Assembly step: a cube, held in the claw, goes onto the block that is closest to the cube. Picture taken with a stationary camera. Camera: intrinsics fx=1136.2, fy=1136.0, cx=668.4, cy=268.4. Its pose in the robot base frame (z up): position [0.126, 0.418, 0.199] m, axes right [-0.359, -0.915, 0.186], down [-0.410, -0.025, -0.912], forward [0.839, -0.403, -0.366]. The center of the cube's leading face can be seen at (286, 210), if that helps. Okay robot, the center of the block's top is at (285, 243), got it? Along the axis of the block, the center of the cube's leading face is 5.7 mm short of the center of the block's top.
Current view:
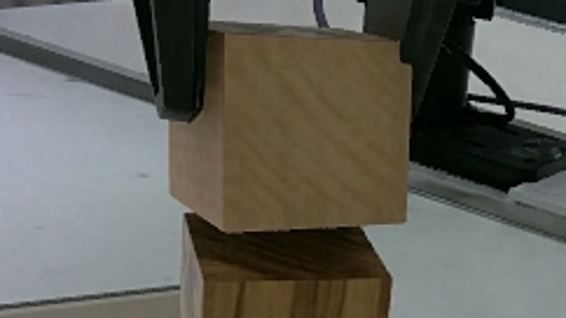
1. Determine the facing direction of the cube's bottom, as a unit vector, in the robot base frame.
[-0.17, -0.03, -0.98]
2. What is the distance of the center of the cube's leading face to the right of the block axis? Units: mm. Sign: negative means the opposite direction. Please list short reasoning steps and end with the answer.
Bottom at (286, 210), block at (285, 243)
Gap along the axis ≈ 5.7 mm
Pushed straight on, it lands at (284, 241)
Its miss has a component of 1.4 px left
Scale that way ≈ 6.27 px/mm
Offset = 1.4 / 6.27 = 0.2 mm
So: -0.2
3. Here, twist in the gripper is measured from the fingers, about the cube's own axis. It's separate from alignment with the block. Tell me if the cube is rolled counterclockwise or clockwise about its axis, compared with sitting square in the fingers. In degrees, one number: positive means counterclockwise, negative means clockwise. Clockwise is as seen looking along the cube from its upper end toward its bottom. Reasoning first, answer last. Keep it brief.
Across its bottom, its midline runs from (194, 213) to (370, 206)
Square in the fingers, that would run from (191, 210) to (375, 209)
So it's rolled about 9° counterclockwise
So: 9
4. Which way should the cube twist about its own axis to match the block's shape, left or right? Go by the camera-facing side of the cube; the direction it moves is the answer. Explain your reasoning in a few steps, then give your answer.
Across its bottom, its midline runs from (194, 213) to (370, 206)
Matched to the block, that would run from (191, 210) to (375, 209)
So it's rolled about 9° right
So: Left
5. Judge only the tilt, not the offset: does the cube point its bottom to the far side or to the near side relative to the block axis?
Near side
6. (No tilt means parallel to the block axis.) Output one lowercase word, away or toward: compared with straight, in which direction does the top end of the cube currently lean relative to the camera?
away
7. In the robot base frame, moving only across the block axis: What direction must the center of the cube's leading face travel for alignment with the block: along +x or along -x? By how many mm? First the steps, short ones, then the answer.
Move right ≈ 0.2 mm, along [-0.10, -1.00, 0.00]
Move to the far side ≈ -0.8 mm, along [1.00, -0.10, 0.00]
x: 0.2 × -0.1 + -0.8 × 1.0 = -0.8 mm
So: -x, 0.8 mm
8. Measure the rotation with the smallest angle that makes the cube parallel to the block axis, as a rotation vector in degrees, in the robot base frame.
[2, -10, 0]
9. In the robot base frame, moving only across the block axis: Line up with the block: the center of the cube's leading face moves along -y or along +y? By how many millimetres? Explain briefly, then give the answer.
Move right ≈ 0.2 mm, along [-0.10, -1.00, 0.00]
Move to the far side ≈ -0.8 mm, along [1.00, -0.10, 0.00]
y: 0.2 × -1.0 + -0.8 × -0.1 = -0.1 mm
So: -y, 0.1 mm
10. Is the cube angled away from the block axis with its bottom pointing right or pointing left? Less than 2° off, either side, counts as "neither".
Right
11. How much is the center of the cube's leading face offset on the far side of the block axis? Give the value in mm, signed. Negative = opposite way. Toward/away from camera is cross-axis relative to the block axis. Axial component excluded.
0.8
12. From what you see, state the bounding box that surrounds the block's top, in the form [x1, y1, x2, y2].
[181, 210, 394, 282]
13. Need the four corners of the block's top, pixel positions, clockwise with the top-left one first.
(181, 210), (354, 212), (394, 278), (202, 282)
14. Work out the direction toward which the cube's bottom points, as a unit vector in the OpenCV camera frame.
[-0.09, 0.97, 0.23]
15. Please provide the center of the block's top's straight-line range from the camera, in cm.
20.2 cm
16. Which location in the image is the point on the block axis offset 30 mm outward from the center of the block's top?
(297, 69)
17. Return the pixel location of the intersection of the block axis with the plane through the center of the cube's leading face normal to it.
(287, 211)
